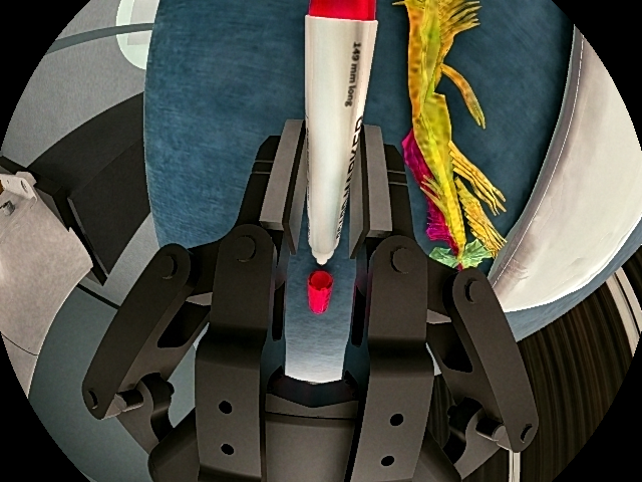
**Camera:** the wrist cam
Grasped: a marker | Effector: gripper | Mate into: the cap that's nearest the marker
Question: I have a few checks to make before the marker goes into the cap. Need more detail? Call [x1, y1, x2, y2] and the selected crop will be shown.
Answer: [260, 220, 370, 330]
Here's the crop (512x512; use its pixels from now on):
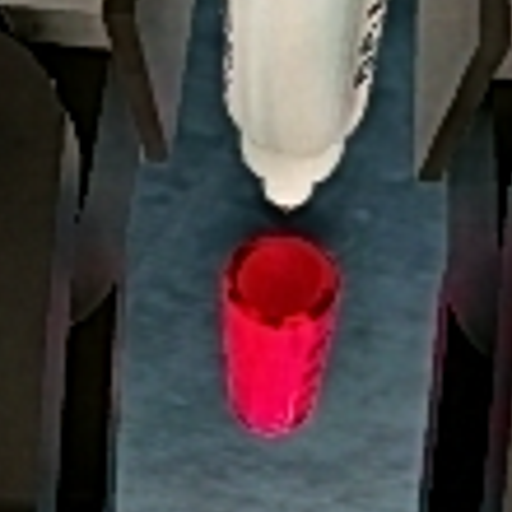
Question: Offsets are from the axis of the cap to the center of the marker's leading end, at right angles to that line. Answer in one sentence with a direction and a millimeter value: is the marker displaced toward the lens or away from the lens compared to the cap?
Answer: It is displaced 2.8 mm away from the lens.
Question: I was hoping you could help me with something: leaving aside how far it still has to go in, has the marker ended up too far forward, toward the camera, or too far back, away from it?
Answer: back
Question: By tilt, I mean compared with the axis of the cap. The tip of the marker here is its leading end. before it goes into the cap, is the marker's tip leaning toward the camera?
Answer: no
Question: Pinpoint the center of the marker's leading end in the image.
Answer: (286, 205)
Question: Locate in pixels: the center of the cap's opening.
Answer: (281, 280)
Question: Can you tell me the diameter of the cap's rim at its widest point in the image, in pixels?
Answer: 88
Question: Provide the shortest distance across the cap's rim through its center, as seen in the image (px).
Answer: 72
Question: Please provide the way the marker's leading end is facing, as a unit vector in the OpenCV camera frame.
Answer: [-0.03, 0.48, 0.87]
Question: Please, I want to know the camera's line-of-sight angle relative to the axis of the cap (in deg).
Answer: 33
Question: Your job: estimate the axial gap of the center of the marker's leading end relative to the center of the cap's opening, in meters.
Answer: 0.0143
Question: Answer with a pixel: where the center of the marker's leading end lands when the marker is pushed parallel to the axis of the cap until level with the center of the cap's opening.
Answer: (281, 264)
